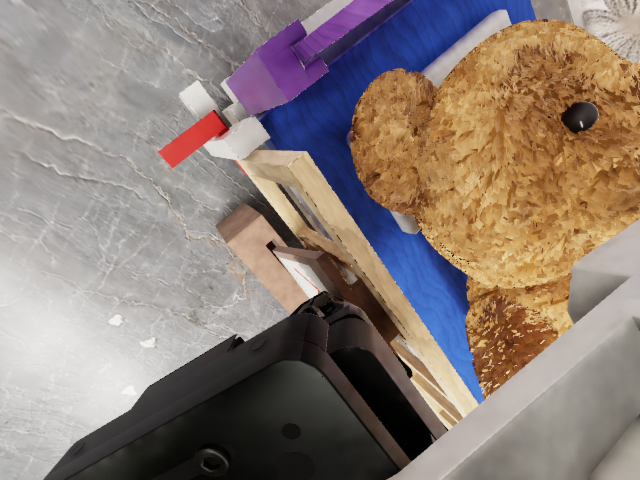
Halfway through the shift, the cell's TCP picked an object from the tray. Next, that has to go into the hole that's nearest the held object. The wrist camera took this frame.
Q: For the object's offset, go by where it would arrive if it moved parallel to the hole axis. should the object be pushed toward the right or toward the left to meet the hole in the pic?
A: toward the right
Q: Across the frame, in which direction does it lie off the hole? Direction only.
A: left
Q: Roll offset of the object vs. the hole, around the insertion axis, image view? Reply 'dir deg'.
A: cw 4
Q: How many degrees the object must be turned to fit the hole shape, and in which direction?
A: 4° counterclockwise
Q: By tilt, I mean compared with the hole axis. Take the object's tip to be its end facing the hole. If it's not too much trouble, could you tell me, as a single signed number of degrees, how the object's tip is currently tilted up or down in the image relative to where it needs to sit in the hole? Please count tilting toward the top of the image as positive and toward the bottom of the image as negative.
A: -12°
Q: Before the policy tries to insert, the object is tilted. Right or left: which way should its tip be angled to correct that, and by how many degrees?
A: Left, 2 degrees
